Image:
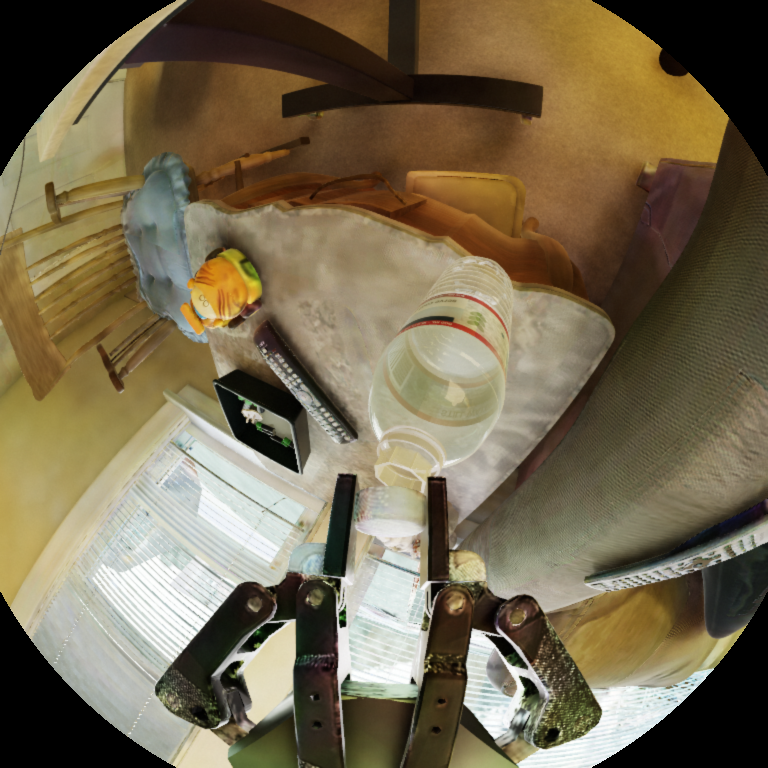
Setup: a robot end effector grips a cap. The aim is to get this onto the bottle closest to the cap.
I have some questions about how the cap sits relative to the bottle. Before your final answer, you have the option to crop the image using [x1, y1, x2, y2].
[310, 430, 440, 560]
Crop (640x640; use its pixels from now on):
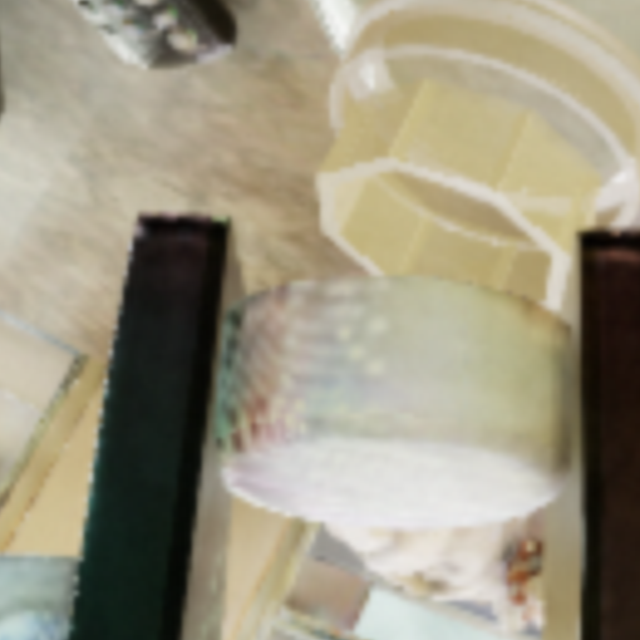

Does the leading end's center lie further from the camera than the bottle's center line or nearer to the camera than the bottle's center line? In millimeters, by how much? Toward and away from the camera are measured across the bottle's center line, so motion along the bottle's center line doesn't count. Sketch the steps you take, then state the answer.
Leading end at (395, 348), bottle at (440, 245)
Gap along the axis ≈ 9.0 mm
Pushed straight on, it lands at (439, 251)
Its miss has a component of 5.4 px further from the camera
Scale that way ≈ 6.18 px/mm
Offset = 5.4 / 6.18 = 0.9 mm
So: 0.9 mm further

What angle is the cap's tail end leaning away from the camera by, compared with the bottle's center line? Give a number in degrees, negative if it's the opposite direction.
0

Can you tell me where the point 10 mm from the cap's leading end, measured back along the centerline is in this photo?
(389, 475)

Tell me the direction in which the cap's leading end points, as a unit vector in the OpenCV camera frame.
[0.05, -0.71, 0.70]

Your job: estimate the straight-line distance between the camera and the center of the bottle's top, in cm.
11.4 cm

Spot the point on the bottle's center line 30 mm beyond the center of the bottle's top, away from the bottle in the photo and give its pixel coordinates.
(275, 593)

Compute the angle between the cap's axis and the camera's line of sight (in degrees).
68
